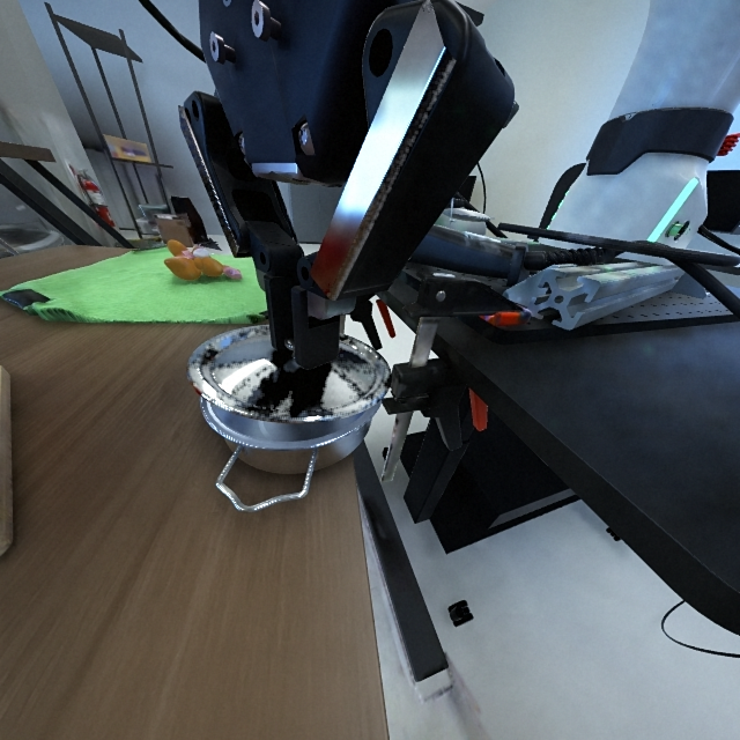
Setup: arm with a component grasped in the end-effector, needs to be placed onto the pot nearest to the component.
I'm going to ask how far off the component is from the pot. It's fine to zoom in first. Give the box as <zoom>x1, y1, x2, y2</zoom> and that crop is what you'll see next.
<zoom>150, 190, 510, 550</zoom>
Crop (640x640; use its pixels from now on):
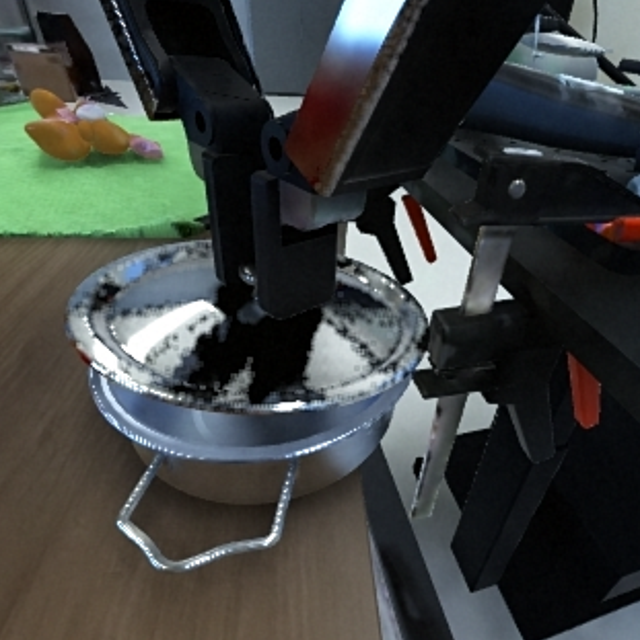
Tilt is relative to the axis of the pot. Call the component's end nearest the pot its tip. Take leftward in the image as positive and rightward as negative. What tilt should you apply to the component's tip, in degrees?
-6.5°
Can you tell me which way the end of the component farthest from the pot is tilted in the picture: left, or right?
Right
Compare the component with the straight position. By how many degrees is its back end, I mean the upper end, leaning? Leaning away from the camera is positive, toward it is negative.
+5.1°
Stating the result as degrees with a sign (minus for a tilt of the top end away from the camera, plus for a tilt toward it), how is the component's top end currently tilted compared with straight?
-5.1°
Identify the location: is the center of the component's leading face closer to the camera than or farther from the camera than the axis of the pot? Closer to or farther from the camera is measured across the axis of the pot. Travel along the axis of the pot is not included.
closer
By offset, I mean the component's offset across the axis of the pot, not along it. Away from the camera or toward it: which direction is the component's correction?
Away from the camera.
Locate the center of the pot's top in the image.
(267, 332)
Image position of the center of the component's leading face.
(268, 308)
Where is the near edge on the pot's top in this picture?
(276, 458)
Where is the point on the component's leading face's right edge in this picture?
(401, 312)
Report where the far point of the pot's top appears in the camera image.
(261, 260)
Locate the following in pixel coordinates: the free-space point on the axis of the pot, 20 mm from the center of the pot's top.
(262, 280)
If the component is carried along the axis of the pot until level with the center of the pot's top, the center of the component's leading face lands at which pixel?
(270, 340)
